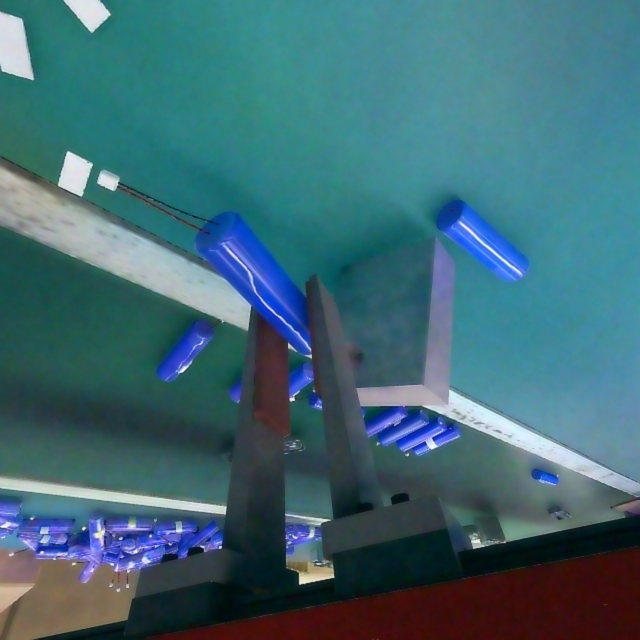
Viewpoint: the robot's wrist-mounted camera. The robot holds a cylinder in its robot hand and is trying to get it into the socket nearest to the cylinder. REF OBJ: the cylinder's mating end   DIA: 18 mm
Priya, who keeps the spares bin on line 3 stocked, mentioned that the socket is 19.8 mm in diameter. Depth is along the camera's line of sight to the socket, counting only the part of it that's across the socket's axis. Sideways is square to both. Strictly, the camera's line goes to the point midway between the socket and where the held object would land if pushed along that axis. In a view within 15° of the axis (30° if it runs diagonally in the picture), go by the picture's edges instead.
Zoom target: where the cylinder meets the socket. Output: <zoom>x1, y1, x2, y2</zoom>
<zoom>160, 230, 430, 500</zoom>
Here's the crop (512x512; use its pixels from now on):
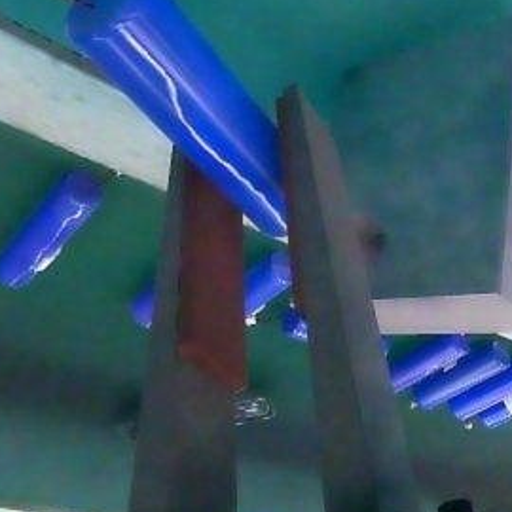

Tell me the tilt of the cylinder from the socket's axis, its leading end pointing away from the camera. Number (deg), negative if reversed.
+7

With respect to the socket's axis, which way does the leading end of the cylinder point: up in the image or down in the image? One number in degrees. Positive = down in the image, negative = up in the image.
+10

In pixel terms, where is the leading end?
(290, 206)

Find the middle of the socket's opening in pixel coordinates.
(352, 245)

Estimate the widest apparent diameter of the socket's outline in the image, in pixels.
76

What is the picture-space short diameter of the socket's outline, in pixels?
53

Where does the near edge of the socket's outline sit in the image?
(375, 261)

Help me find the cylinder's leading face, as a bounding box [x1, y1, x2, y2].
[257, 174, 324, 239]

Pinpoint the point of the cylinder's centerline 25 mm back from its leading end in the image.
(234, 143)

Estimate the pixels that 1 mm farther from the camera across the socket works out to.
2.7

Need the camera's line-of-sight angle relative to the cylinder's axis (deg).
45

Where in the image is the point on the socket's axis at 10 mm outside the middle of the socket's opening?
(329, 229)

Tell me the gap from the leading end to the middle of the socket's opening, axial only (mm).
26.7

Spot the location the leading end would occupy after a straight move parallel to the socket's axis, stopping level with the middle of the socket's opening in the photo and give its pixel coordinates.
(356, 251)
